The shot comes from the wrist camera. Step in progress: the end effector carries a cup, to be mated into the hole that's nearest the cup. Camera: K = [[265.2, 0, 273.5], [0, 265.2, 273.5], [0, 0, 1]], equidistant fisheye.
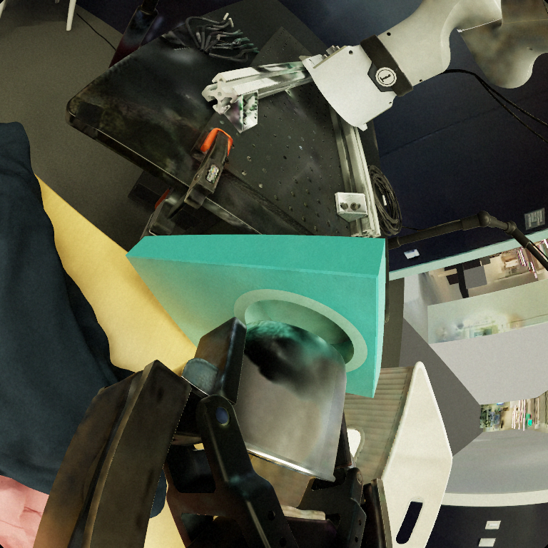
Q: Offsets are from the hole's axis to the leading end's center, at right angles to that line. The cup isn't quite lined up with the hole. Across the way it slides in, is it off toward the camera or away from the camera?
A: toward
